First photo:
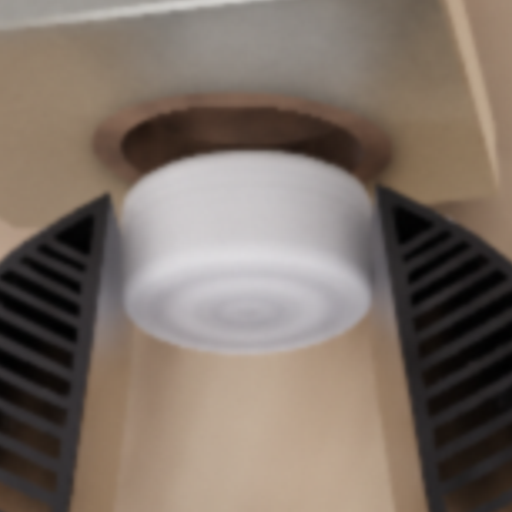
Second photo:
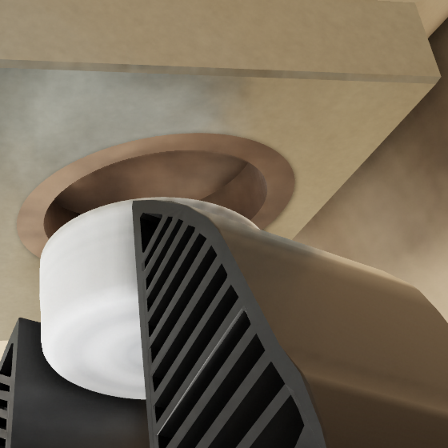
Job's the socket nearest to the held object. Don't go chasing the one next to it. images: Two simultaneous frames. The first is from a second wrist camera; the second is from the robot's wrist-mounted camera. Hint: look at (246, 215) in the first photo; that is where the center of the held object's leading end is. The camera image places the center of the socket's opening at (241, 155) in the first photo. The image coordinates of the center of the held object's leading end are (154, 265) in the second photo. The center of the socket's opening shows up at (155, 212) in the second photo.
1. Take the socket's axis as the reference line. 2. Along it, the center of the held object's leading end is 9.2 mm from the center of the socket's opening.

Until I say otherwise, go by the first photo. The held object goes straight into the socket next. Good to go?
No. Swing the held object's tail end 3 degrees left and 11 degrees away from the camera, pivoting on its leading end. Move the held object 1 mm left and 3 mm away from the camera. Then guide it straight in.
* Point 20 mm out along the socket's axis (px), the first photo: (235, 301)
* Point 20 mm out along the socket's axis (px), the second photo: (179, 343)
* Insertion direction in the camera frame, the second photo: [-0.13, -0.91, 0.40]
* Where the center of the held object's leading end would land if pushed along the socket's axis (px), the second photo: (143, 206)
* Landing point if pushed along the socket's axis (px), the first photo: (249, 148)
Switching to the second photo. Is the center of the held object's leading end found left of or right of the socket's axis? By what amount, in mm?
Left, 1 mm
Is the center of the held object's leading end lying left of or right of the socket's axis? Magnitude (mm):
Left, 1 mm
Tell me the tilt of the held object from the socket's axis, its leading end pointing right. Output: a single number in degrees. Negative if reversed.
7
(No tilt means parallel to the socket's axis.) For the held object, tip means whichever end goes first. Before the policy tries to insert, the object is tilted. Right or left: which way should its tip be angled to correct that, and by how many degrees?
Left, 7 degrees
